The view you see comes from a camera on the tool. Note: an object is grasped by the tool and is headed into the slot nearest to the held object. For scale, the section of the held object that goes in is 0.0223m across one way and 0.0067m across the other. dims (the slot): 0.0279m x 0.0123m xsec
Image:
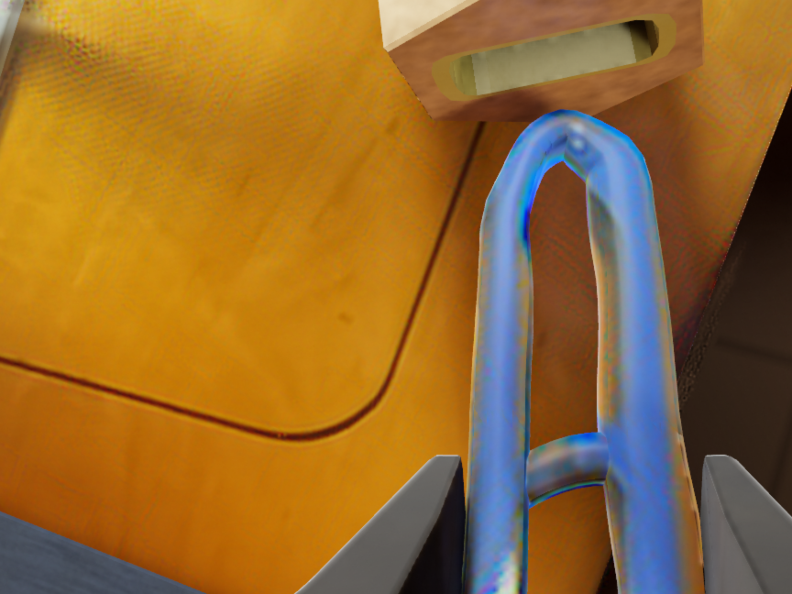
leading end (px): (566, 118)
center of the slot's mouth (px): (555, 59)
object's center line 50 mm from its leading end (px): (573, 520)
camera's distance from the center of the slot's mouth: 14.3 cm
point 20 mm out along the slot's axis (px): (580, 201)
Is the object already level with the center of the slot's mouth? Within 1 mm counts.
no
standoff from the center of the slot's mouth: 8.5 mm
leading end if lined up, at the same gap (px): (565, 118)
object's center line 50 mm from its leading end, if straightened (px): (636, 521)
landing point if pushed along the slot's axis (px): (555, 59)
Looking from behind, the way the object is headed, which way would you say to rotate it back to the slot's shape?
Counterclockwise.
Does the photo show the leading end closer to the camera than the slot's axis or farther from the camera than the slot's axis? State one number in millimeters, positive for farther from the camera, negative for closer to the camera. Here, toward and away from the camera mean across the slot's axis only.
0.2
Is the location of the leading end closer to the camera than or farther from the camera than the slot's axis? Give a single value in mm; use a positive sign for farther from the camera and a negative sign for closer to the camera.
0.2
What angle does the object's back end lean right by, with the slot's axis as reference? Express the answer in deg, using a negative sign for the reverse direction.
-8
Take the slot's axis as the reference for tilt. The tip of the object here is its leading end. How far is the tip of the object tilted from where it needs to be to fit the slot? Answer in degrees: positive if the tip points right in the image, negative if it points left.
+8°
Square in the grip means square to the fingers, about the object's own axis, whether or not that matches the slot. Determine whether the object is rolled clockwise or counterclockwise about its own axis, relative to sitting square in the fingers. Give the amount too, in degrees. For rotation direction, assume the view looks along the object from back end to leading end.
clockwise, 1°
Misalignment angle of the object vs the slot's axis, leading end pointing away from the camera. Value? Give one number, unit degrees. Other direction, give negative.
8
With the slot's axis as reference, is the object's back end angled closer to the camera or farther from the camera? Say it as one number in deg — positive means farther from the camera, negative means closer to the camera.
-8
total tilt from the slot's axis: 11°
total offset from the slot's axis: 0.2 mm
